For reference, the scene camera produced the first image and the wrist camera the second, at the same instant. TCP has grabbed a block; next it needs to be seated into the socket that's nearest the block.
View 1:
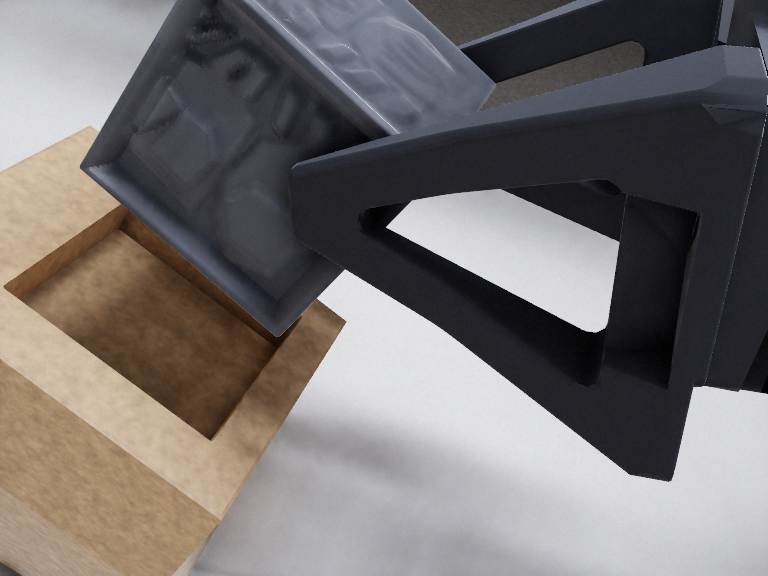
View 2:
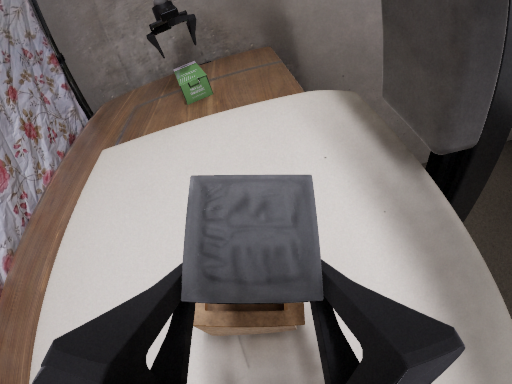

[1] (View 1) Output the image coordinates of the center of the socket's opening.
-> (171, 303)
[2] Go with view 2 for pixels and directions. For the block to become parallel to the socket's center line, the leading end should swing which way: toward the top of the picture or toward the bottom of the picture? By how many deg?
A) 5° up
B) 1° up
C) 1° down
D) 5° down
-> D
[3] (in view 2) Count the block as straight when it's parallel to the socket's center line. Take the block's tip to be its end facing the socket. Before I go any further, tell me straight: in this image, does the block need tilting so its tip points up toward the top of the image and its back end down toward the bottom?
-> No
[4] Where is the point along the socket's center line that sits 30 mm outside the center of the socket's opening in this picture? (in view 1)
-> (224, 222)
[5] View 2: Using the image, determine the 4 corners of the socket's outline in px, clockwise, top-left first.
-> (208, 234), (283, 234), (287, 310), (204, 310)
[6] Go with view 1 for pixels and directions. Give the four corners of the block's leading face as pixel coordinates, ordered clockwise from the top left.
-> (76, 167), (205, 89), (361, 228), (277, 339)
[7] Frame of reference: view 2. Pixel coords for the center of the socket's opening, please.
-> (246, 271)
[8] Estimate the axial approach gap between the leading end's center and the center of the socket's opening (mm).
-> 34.9
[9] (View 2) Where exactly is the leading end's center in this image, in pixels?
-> (252, 259)
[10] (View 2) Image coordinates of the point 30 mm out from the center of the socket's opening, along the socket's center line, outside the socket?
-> (247, 261)
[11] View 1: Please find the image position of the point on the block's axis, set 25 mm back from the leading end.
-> (294, 129)
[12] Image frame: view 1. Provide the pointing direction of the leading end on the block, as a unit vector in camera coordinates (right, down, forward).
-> [-0.59, 0.57, 0.57]
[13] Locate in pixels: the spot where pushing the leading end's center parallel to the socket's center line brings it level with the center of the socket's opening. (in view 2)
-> (249, 271)
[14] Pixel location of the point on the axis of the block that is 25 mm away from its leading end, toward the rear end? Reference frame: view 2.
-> (251, 250)
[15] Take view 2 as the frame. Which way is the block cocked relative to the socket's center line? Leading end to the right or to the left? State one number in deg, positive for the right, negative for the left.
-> 3
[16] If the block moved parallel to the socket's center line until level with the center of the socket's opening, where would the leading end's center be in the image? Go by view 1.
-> (175, 297)
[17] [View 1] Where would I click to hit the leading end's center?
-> (237, 202)
